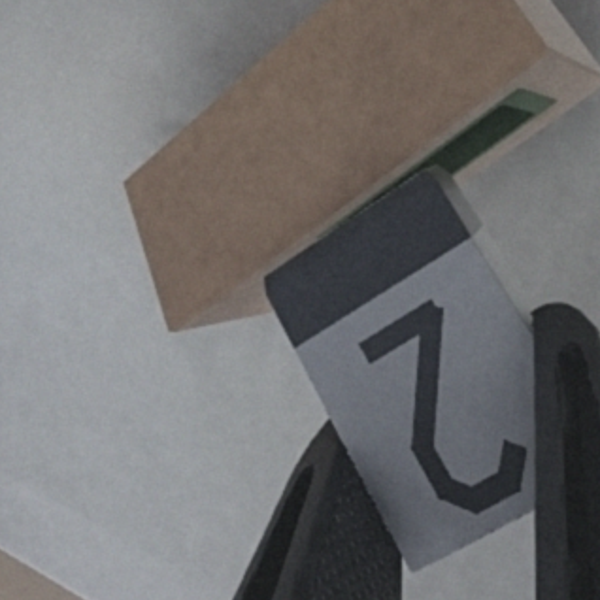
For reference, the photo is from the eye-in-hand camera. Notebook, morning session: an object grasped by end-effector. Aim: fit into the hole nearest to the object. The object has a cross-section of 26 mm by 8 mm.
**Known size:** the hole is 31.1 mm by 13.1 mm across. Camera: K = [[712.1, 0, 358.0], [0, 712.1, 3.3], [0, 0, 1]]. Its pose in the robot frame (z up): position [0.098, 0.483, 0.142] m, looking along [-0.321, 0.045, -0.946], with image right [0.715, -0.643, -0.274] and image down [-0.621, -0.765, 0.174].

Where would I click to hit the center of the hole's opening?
(436, 169)

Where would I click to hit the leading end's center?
(350, 219)

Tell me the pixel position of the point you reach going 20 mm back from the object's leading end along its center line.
(440, 373)

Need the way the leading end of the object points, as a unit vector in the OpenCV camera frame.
[-0.52, -0.80, 0.29]

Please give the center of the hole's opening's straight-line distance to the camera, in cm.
10.8 cm

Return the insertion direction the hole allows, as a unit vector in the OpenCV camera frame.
[-0.43, -0.75, 0.50]

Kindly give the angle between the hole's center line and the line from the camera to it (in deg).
75

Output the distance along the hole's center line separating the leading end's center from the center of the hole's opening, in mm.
5

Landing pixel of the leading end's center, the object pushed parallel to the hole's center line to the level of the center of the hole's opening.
(335, 187)

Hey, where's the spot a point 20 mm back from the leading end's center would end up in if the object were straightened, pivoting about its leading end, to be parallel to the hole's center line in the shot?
(428, 384)

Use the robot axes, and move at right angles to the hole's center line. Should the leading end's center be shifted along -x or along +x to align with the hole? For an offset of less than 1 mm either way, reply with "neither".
+x

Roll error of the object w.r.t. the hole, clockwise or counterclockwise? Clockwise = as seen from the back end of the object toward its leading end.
Clockwise

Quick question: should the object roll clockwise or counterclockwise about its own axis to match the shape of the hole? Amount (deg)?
8° counterclockwise

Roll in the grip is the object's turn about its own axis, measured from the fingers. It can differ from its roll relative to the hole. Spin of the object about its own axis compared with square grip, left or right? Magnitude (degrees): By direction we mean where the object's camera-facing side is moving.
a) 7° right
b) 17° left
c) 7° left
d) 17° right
a

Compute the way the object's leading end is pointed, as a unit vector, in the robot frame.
[0.03, 0.96, -0.27]

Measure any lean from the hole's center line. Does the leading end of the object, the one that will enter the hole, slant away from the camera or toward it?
toward

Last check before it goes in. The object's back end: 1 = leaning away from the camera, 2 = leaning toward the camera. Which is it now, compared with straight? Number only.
1

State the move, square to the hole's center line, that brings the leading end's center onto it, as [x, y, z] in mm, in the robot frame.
[5.2, -9.5, -17.2]

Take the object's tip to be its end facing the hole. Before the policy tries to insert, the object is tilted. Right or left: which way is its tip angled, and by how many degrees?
Left, 4 degrees

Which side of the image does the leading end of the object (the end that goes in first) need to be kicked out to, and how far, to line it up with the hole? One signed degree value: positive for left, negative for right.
-4°

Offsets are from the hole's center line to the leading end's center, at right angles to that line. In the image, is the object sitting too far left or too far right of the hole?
Left

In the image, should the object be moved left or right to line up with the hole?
Right

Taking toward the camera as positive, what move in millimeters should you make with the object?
-15 mm

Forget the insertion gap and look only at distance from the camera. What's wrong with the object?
Too close to the camera.

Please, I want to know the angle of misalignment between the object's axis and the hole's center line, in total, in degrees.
13
